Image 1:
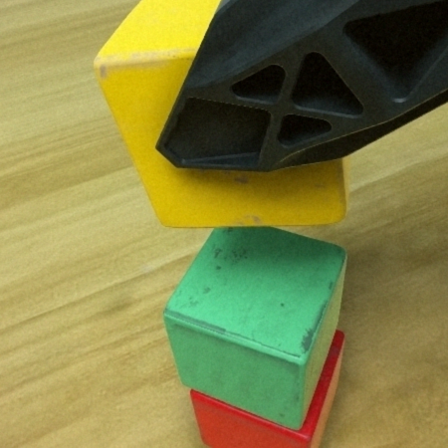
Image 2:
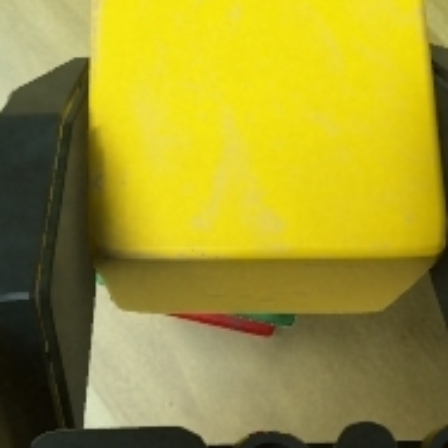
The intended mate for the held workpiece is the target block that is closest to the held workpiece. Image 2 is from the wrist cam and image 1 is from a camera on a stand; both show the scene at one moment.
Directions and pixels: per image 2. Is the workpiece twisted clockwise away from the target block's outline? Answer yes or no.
No
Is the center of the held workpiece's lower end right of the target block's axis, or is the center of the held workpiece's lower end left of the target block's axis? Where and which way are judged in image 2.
Right
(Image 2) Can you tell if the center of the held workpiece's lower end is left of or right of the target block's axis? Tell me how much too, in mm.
Right, 5 mm
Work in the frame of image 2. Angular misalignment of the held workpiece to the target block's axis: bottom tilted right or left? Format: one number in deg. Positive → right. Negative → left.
-1
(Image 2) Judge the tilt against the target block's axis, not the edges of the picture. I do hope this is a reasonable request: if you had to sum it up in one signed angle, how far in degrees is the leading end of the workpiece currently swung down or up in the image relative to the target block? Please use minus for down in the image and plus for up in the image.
-9°
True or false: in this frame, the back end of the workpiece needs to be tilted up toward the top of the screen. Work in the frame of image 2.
False
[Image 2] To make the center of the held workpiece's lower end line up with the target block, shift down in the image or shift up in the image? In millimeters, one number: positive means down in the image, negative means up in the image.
-1
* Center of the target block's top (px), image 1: (258, 277)
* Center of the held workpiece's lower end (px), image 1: (263, 169)
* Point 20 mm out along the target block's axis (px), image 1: (255, 227)
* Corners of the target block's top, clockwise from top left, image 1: (222, 211), (349, 245), (305, 364), (158, 312)
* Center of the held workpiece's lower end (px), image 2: (243, 187)
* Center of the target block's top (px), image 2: (213, 204)
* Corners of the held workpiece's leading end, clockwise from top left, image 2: (118, 73), (363, 67), (383, 314), (115, 315)
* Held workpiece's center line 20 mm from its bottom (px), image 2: (250, 145)
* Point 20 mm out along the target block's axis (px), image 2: (213, 191)
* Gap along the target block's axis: 35 mm
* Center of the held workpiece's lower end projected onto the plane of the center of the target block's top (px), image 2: (238, 211)
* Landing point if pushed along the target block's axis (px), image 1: (265, 264)
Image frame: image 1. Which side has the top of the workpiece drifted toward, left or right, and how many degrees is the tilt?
Left, 8°
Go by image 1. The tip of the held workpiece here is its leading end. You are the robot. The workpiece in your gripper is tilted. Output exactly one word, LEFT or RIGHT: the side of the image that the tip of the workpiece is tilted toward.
RIGHT
